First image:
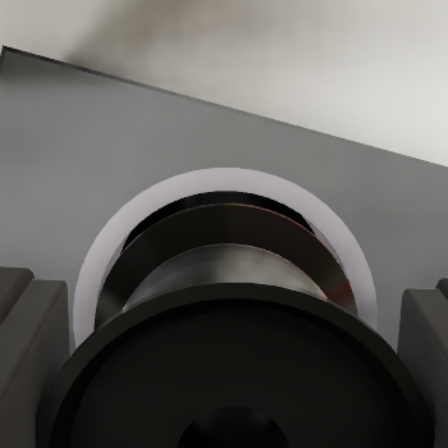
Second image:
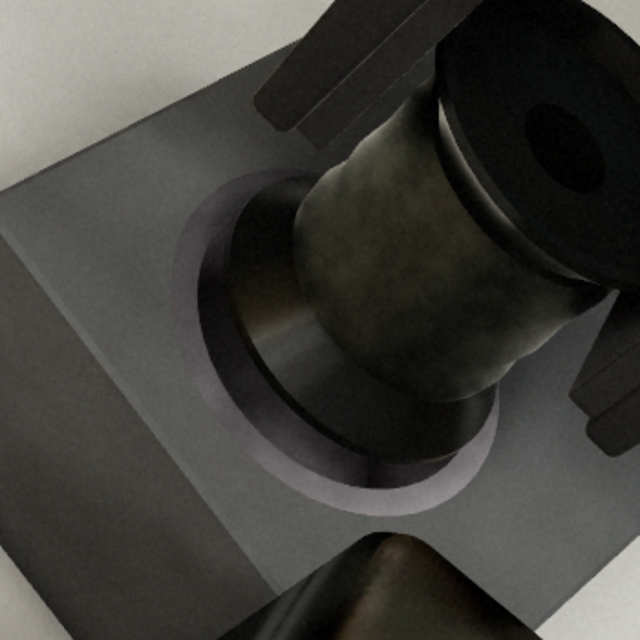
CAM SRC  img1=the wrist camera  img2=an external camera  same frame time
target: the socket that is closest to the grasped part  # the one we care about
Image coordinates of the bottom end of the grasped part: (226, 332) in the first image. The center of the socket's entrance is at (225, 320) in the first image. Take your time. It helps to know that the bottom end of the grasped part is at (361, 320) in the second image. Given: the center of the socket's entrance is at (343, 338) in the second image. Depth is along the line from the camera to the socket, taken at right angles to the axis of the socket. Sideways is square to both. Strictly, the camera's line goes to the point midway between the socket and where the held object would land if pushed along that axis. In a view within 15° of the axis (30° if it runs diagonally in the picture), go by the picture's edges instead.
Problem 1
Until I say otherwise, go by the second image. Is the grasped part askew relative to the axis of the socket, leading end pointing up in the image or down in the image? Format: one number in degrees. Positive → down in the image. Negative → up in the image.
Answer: 1
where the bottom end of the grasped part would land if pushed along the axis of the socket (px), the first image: (225, 326)
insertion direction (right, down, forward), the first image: [0.00, -0.12, 0.99]
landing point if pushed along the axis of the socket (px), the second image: (345, 333)
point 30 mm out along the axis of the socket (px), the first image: (233, 403)
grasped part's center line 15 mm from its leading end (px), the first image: (229, 381)
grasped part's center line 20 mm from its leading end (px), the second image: (488, 213)
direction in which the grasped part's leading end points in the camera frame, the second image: [-0.64, 0.43, 0.64]
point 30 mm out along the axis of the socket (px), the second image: (524, 189)

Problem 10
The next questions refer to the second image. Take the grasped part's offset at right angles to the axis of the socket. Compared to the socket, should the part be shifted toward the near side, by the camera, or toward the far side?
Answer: Toward the near side, 0.7 mm.

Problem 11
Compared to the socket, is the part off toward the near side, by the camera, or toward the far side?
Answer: Toward the far side, 0.7 mm.

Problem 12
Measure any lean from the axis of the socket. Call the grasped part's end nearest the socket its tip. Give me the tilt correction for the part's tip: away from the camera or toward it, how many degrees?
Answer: Away from the camera, 5°

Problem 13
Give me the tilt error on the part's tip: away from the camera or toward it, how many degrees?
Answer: Toward the camera, 5°

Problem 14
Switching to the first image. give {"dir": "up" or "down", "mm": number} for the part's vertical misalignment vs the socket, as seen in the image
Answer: {"dir": "down", "mm": 0.8}

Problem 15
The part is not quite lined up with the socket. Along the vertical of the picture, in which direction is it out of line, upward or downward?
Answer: Downward
